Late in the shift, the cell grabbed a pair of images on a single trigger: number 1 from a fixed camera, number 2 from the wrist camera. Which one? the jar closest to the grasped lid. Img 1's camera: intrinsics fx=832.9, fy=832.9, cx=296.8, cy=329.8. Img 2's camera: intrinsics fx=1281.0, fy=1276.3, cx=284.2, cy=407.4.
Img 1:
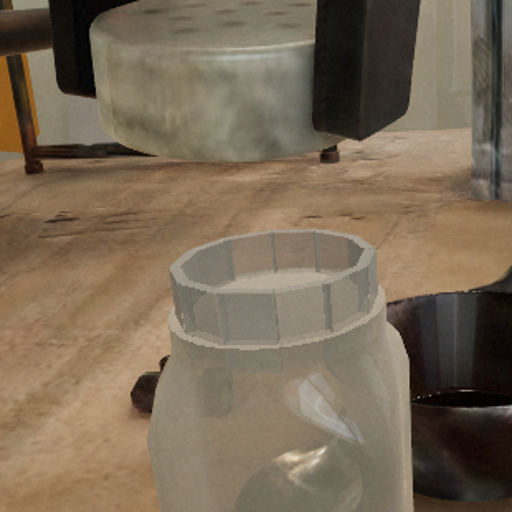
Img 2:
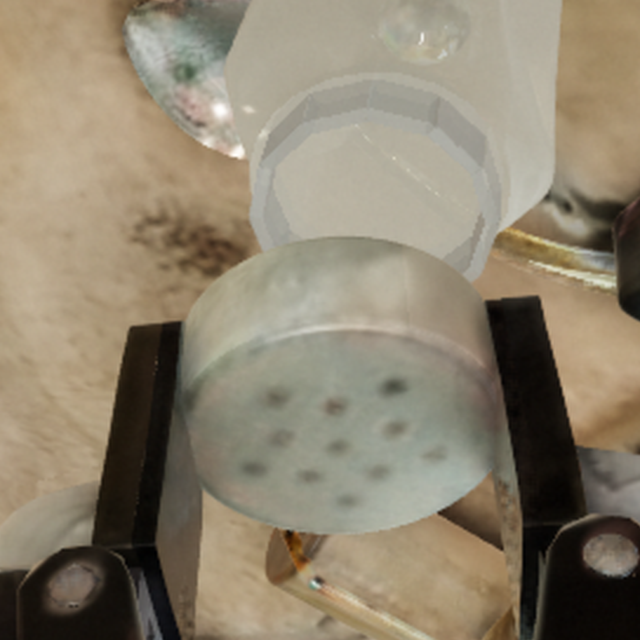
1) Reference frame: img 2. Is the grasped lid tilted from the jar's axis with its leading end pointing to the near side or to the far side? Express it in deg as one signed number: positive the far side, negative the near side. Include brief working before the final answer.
Leading end at [336, 350]
10 mm back along its center line: [338, 407]
If it were straight, that would be at [325, 401]
The difference has a component of 3.7 px to the far side
At about 5.87 px/mm, that's 3.7 / 5.87 = 0.6 mm
Its rear end leans asin(0.6 / 10) = 3° that way, so its leading end points to the near side
So: -3
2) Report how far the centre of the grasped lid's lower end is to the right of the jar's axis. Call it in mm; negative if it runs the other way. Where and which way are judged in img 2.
-1.1
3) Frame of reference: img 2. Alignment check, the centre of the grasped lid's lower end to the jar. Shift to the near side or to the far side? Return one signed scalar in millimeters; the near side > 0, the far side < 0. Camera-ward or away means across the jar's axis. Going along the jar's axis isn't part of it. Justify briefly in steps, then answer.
Img 2: leading end at [336, 350], jar at [371, 220]
Img 1: leading end at [233, 119], jar at [272, 257]
Let g be the gap along the axis, d the offset away from img 2's camera, and s the offset to the right in img 2
s ≈ -1.1 mm
In img 2 it looks 17.3 mm out along the axis: 0.57 g + 0.82 d = 17.3
In img 1 it looks 22.1 mm out along the axis: 0.95 g - 0.22 d - 0.21 s = 22.1
Solving: g = 24.0 mm, d = 4.4 mm
So: +4.4
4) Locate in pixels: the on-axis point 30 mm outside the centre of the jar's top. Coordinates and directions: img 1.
[253, 75]
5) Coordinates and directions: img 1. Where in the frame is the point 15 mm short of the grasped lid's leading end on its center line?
[230, 19]
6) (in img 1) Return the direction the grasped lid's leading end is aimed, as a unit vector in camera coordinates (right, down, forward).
[-0.01, 0.85, 0.53]
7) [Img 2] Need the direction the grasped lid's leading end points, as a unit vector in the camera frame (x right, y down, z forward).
[0.00, -0.74, 0.68]
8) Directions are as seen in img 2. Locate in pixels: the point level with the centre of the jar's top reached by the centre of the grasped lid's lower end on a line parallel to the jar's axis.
[358, 244]
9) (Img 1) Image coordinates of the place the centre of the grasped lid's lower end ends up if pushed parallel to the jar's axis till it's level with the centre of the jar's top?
[249, 264]
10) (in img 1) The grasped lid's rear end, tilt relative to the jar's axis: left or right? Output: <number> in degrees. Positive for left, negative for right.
-5
